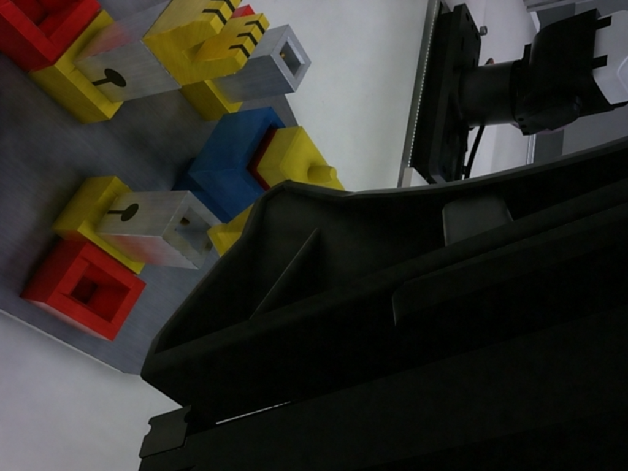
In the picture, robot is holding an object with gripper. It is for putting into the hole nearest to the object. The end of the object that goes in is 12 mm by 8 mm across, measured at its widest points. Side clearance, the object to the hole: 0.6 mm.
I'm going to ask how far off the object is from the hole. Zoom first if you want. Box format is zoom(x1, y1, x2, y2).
zoom(170, 160, 280, 270)
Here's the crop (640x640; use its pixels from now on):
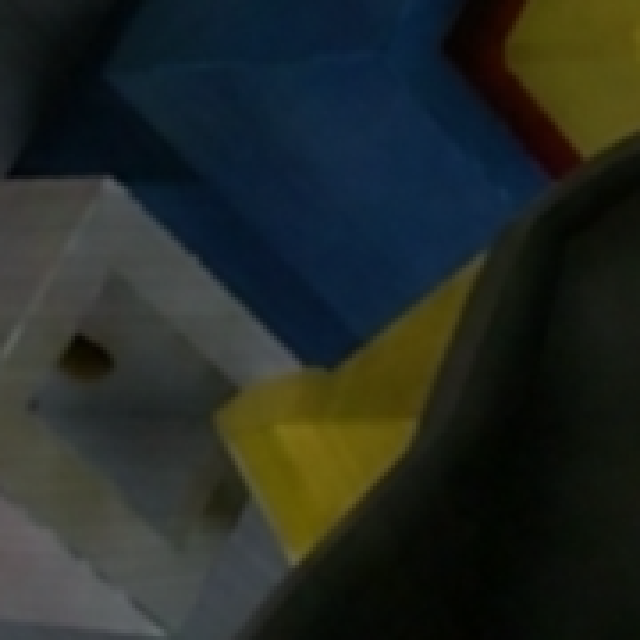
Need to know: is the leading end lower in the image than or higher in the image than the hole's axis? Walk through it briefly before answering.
Leading end at (273, 475), hole at (144, 410)
Gap along the axis ≈ 3.3 mm
Pushed straight in, it lands at (239, 473)
Its miss has a component of 57.9 px down in the image
Scale that way ≈ 15.38 px/mm
Offset = 57.9 / 15.38 = 3.8 mm
Answer: lower
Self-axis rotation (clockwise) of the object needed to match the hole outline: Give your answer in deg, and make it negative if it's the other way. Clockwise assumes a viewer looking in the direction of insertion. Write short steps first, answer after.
Across its leading end, its midline runs from (231, 398) to (313, 550)
Matched to the hole, that would run from (210, 422) to (333, 526)
So it's rolled about 21° clockwise
Answer: -21
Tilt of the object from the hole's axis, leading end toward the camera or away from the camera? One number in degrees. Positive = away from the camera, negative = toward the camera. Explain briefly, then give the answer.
Leading end at (273, 475)
10 mm back along its center line: (366, 478)
If it were straight, that would be at (380, 482)
The difference has a component of 13.2 px toward the camera
At about 11.39 px/mm, that's 13.2 / 11.39 = 1.2 mm
Its rear end leans asin(1.2 / 10) = 7° that way, so its leading end points away from the camera
Answer: 7
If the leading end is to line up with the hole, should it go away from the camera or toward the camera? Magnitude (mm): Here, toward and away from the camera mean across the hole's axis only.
8.2 mm toward
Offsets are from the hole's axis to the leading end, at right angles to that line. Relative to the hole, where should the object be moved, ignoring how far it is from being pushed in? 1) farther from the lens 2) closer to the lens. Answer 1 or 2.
2
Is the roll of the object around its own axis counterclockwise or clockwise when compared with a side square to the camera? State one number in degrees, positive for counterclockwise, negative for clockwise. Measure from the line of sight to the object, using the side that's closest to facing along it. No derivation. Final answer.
36
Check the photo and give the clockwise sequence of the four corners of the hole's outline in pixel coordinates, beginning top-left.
(110, 276), (250, 409), (177, 541), (30, 412)
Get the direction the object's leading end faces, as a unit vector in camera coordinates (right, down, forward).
[-0.73, -0.01, 0.68]
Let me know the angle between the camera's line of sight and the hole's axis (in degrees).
40
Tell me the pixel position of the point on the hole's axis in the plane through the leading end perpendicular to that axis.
(178, 412)
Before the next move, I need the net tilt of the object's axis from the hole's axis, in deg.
7
